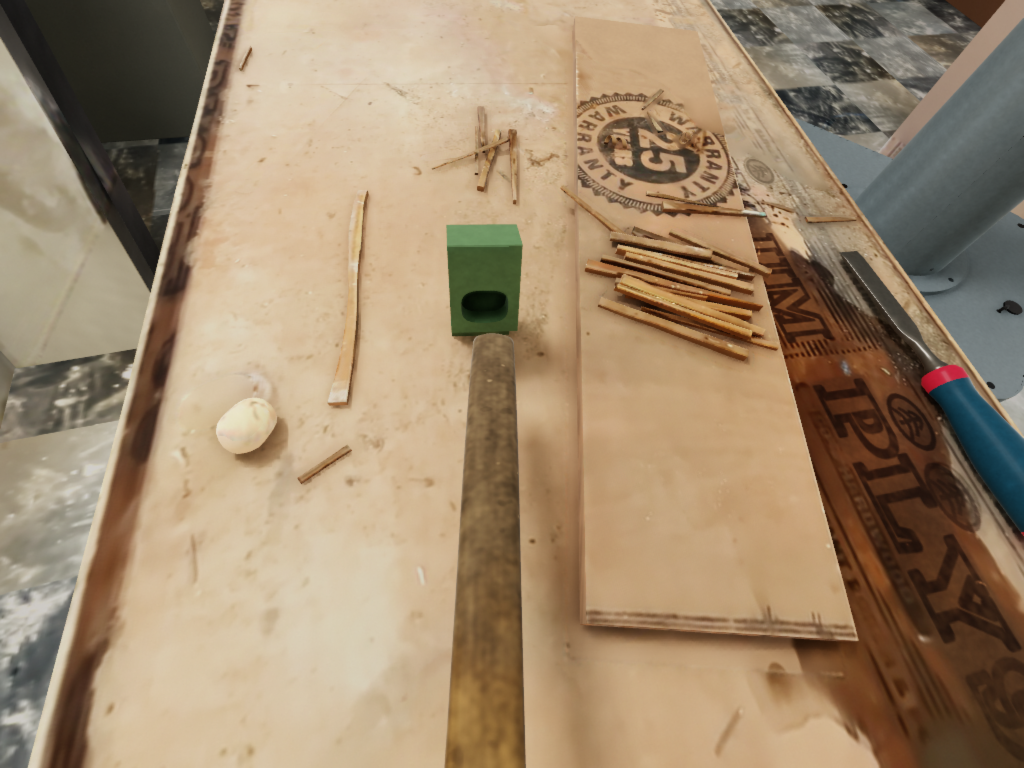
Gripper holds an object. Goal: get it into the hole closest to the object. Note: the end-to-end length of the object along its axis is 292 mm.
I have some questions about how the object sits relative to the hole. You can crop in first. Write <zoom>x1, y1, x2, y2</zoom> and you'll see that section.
<zoom>380, 250, 600, 470</zoom>
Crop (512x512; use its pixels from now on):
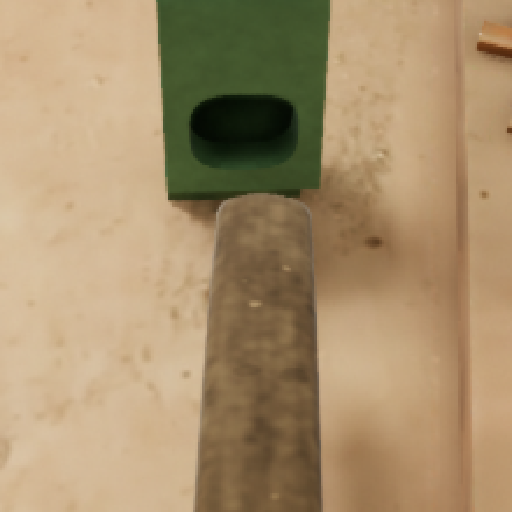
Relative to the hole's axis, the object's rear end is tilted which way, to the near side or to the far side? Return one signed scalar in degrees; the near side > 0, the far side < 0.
-1
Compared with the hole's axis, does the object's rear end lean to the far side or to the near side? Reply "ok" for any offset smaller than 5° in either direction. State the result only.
ok
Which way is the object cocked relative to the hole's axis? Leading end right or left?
Right
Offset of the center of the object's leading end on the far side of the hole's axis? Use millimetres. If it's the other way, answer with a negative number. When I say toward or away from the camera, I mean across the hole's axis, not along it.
3.8
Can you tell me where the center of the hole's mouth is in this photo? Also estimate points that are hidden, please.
[244, 132]
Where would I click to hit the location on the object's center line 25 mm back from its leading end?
[262, 281]
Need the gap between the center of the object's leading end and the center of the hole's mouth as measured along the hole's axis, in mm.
34.1
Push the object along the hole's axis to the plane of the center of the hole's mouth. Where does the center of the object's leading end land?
[253, 143]
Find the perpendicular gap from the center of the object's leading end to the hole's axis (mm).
4.3
